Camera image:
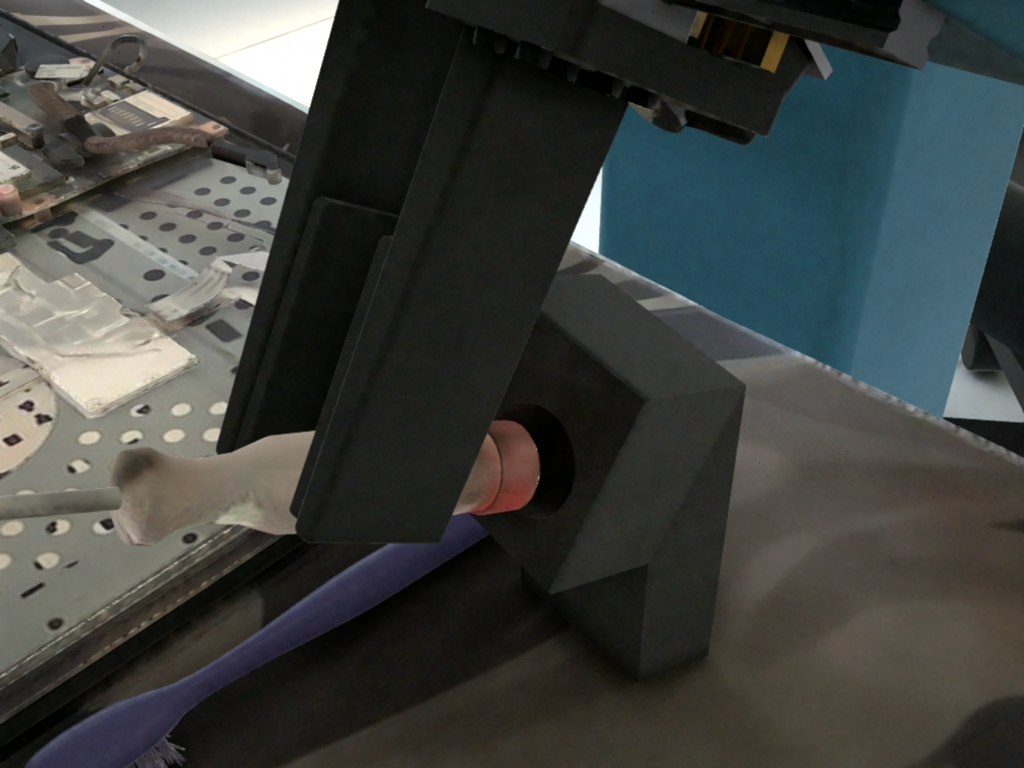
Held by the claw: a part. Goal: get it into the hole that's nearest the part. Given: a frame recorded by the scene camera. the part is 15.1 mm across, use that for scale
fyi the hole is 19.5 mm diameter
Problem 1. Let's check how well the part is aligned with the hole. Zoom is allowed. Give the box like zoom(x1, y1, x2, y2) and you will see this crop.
zoom(220, 210, 650, 640)
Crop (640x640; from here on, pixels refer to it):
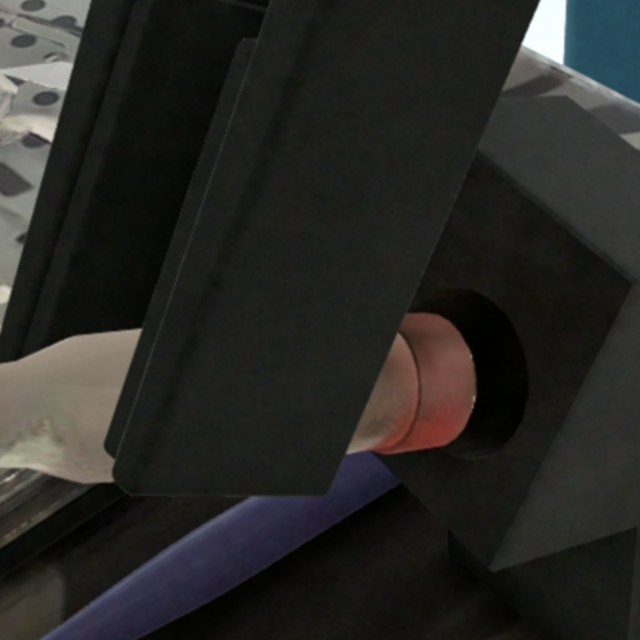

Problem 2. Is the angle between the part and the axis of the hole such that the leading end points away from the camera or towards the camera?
Towards

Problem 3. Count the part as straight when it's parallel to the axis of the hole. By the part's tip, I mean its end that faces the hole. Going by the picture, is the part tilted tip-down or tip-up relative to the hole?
tip-down

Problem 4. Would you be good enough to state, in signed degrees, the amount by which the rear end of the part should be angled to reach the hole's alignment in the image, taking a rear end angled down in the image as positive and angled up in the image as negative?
+4.5°

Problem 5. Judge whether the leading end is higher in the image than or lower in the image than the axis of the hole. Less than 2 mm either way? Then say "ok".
ok

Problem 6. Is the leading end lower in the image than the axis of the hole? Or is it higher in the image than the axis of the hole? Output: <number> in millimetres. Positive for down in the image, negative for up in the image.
0.2

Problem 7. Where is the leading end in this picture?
(440, 379)

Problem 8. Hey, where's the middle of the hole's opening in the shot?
(461, 373)

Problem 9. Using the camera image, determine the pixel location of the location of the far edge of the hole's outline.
(400, 385)

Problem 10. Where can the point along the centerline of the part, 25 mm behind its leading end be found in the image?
(256, 394)

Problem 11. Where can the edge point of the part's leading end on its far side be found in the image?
(398, 387)

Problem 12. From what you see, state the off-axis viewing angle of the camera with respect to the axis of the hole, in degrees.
42.6

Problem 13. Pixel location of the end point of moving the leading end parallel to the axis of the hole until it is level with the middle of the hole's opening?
(463, 374)

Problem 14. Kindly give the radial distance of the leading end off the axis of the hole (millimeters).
0.3
